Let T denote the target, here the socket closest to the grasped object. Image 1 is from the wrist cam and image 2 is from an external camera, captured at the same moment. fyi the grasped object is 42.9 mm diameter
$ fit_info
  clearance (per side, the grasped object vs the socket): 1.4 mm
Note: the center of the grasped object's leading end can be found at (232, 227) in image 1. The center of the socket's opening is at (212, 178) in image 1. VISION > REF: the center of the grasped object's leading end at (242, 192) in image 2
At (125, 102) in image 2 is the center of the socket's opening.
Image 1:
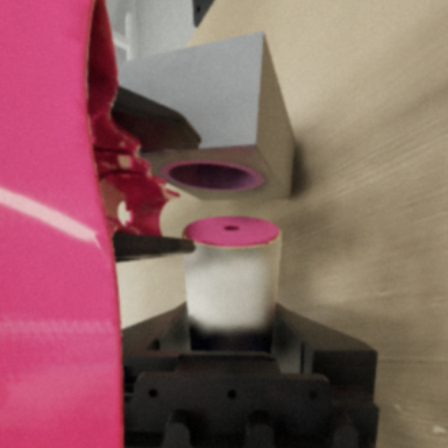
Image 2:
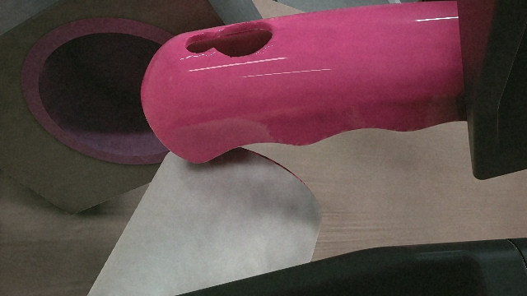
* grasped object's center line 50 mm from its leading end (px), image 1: (231, 322)
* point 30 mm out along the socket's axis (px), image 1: (209, 235)
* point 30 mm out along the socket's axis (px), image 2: (108, 185)
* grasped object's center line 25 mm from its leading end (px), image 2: (204, 282)
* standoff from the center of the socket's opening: 28.4 mm
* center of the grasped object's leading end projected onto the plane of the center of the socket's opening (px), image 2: (239, 116)
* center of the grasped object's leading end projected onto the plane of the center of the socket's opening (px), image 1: (236, 159)
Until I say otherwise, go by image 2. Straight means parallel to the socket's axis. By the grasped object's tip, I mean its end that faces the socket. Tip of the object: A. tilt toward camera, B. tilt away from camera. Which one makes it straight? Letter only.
B
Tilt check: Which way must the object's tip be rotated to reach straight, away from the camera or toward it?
The tip must be rotated 11° away from the camera.
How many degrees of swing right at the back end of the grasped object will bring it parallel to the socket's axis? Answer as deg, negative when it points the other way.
21
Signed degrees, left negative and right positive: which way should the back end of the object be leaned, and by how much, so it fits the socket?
+21°
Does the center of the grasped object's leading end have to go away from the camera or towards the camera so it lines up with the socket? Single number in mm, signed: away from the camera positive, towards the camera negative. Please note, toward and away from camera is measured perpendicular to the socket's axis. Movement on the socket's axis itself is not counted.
-1.7
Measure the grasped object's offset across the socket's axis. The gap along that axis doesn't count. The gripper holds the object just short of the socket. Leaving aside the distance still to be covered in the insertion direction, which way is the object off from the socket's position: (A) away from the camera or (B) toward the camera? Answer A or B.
A
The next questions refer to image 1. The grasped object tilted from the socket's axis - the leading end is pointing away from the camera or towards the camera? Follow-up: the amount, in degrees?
towards, 23°
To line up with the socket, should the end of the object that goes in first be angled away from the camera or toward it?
away
